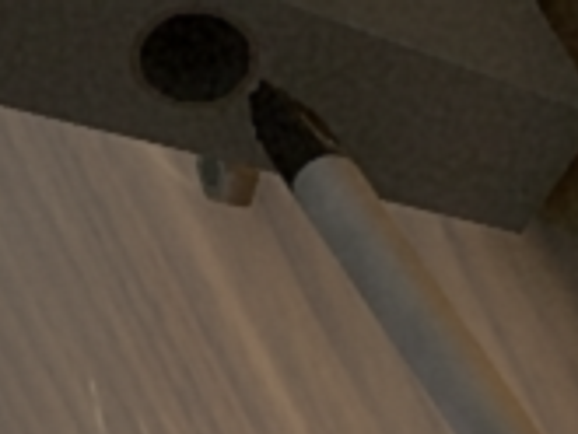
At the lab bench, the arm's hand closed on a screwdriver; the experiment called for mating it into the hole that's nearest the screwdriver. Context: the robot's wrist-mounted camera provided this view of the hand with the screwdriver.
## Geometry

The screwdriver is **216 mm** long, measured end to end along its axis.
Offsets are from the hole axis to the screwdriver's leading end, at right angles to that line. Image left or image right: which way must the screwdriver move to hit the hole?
Image left

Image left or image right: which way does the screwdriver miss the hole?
Image right
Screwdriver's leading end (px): (264, 92)
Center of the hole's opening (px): (196, 59)
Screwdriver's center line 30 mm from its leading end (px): (439, 349)
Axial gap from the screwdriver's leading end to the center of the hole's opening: 5.8 mm
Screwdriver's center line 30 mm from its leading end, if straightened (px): (417, 362)
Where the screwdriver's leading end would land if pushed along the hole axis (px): (236, 42)
